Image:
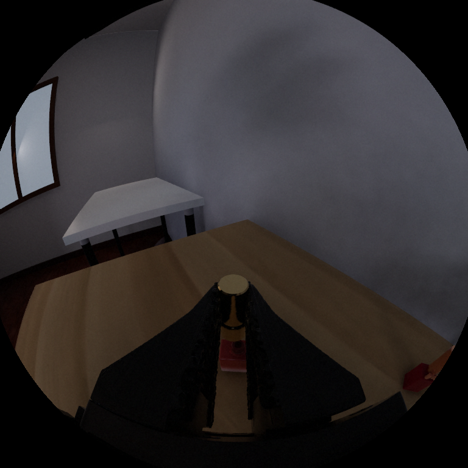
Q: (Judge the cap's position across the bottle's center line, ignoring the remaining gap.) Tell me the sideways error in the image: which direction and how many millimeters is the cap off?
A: Left, 3 mm

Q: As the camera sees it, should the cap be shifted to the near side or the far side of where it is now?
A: the far side
